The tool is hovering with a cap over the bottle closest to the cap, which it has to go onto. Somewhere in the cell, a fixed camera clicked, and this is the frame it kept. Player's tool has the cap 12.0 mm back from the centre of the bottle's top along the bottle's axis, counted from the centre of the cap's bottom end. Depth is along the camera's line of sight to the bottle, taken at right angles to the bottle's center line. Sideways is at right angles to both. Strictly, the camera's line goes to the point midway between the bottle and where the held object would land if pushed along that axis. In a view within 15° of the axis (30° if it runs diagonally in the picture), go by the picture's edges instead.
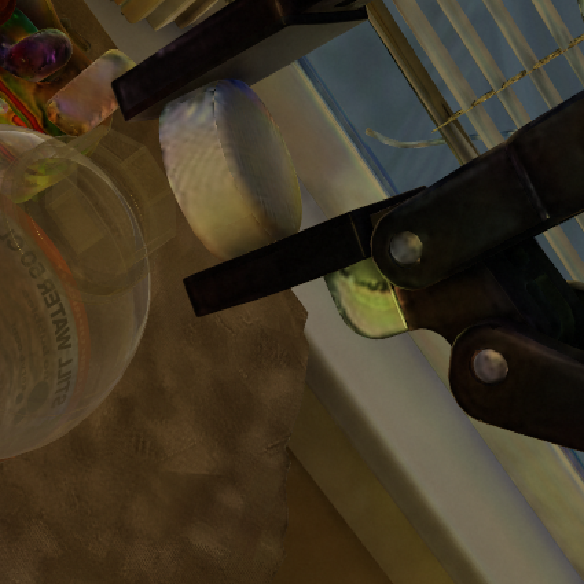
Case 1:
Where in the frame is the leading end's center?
(207, 182)
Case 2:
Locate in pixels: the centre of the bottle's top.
(125, 189)
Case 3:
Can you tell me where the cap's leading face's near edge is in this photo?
(179, 209)
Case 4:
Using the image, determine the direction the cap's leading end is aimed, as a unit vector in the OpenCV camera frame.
[-0.86, 0.27, 0.42]
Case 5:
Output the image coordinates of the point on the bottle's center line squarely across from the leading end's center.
(171, 156)
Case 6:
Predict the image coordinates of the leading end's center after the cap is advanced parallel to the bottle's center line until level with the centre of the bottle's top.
(161, 213)
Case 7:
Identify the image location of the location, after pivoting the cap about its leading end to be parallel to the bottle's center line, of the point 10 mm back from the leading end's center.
(249, 154)
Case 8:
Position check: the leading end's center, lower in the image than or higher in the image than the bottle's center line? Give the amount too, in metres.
Lower, 0.0067 m
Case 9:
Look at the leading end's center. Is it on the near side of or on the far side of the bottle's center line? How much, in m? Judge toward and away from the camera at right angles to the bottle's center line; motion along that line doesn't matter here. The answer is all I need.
Far side, 0.0042 m
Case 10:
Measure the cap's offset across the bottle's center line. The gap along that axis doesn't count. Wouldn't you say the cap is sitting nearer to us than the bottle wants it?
No
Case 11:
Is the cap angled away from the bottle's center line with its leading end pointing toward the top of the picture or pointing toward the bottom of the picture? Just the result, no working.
Up
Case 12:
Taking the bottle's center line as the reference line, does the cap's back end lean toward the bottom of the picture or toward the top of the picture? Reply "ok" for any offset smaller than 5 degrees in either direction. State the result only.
Down
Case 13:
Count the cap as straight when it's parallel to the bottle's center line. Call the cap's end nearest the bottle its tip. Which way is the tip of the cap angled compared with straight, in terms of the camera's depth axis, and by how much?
Toward the camera, 14°
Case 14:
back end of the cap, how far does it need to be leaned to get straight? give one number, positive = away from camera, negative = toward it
-14°
